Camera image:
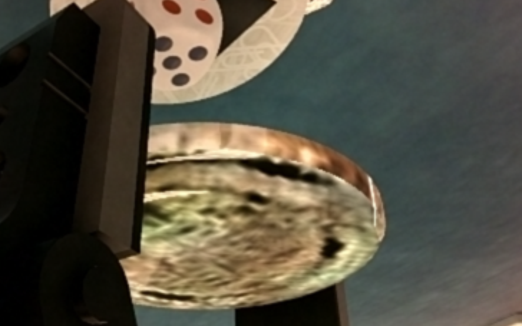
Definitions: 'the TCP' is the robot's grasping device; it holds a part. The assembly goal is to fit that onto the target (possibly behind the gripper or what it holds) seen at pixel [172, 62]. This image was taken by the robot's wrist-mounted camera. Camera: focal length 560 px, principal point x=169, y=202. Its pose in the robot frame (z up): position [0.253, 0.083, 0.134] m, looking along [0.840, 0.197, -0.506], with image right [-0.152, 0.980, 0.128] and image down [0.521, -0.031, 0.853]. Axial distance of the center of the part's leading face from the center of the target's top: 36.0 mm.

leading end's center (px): x=198, y=231
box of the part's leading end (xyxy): [20, 122, 382, 293]
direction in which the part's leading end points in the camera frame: [0.03, -0.87, 0.50]
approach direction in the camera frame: [-0.13, -0.85, 0.51]
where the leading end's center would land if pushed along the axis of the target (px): x=171, y=76
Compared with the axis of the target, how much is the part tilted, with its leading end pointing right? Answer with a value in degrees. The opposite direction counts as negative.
9
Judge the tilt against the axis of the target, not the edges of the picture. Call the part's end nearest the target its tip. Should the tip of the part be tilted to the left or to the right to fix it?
The tip should be tilted to the left.
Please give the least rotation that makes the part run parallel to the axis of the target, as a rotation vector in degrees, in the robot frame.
[-9, -2, 0]
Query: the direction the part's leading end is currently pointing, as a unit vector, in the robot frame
[-0.04, 0.15, -0.99]
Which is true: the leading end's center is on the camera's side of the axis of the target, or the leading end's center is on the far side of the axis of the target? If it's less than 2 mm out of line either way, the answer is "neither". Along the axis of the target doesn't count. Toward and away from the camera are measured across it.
far side
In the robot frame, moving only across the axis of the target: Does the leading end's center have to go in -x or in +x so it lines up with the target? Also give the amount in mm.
-x, 3.8 mm
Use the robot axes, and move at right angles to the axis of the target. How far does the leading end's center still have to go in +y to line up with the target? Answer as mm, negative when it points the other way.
-0.3
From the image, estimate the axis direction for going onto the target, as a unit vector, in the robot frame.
[0.00, 0.00, -1.00]
